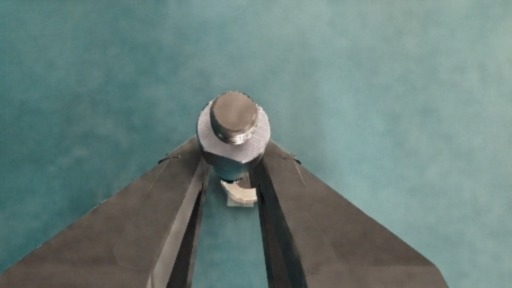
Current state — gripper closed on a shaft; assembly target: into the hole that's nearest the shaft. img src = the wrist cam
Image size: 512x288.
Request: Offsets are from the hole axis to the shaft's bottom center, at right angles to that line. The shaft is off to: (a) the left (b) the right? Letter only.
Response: a

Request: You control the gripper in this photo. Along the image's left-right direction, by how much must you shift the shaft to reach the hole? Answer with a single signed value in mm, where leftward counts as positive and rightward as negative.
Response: -8 mm

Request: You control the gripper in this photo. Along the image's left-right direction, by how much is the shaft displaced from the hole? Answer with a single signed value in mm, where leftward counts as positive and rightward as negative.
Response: +8 mm

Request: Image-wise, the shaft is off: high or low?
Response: Low

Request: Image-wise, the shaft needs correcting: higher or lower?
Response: Higher

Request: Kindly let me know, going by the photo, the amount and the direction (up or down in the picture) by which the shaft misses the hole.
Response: Down, 2 mm

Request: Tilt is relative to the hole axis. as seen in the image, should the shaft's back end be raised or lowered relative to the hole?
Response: it should be raised.

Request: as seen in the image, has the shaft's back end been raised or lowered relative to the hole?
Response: it's been lowered.
